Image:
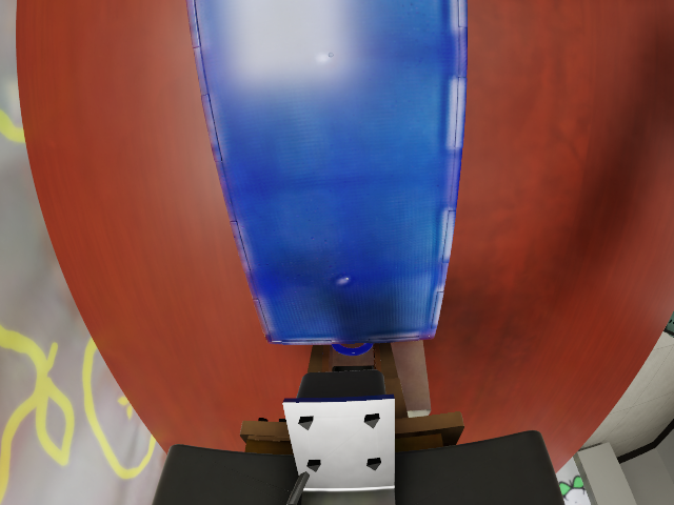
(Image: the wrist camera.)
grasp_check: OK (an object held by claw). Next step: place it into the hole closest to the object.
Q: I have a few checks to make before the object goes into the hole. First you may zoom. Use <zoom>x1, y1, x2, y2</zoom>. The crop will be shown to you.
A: <zoom>270, 240, 420, 390</zoom>
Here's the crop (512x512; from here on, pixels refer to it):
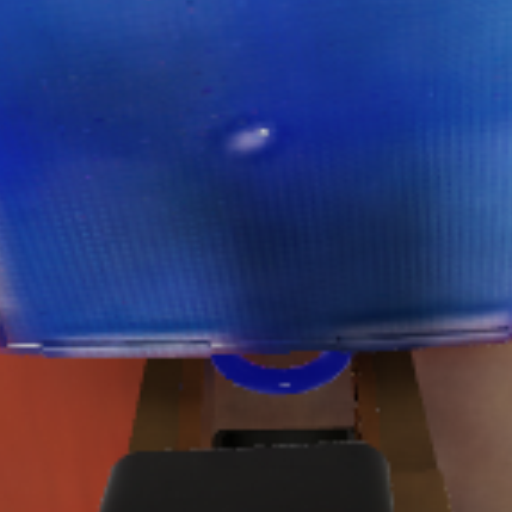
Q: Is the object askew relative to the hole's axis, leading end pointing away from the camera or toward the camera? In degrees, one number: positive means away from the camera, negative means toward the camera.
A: -10
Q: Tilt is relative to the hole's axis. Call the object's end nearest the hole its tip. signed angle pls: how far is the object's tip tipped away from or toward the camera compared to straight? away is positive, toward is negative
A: -10°
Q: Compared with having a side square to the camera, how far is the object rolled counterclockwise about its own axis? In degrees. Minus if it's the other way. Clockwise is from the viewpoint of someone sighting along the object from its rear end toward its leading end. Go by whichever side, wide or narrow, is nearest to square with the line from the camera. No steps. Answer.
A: -2
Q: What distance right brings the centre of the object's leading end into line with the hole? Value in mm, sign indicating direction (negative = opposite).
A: 0.1
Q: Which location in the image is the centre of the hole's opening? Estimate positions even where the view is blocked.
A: (288, 442)
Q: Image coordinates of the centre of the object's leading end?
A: (283, 389)
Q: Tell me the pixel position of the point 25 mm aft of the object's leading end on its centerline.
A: (277, 279)
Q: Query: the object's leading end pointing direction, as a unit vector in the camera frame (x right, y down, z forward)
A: [0.07, 0.81, 0.58]
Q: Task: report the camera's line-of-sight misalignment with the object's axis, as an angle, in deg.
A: 37
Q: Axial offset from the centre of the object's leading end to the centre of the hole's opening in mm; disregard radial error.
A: 16.0 mm
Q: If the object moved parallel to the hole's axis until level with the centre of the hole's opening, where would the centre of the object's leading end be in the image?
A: (287, 432)
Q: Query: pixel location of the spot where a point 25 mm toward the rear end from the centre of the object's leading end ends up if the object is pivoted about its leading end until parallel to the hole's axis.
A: (276, 305)
